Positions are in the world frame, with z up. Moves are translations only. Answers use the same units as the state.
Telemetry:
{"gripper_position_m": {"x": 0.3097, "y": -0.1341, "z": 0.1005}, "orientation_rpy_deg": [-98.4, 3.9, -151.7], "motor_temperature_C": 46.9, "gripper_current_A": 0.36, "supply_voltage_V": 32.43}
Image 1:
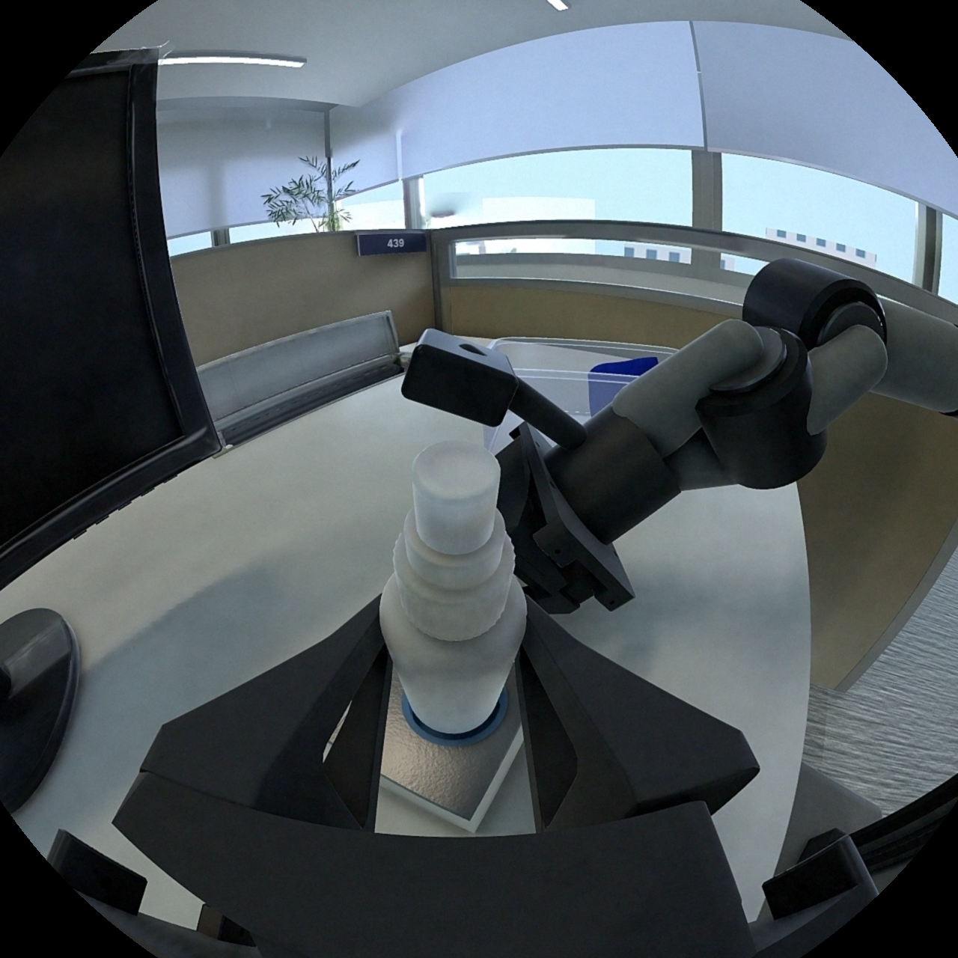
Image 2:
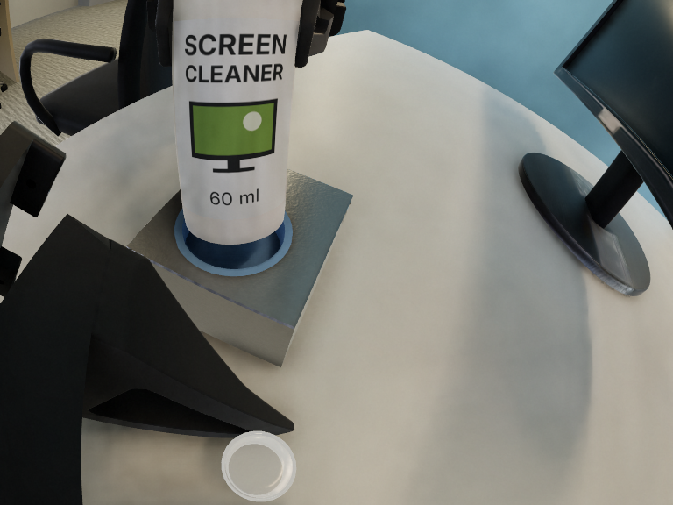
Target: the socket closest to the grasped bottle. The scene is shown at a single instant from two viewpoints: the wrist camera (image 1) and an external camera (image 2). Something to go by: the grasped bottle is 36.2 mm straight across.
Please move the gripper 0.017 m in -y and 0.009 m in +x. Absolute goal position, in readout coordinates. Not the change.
{"x": 0.3187, "y": -0.1511, "z": 0.1005}
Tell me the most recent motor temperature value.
46.9 C
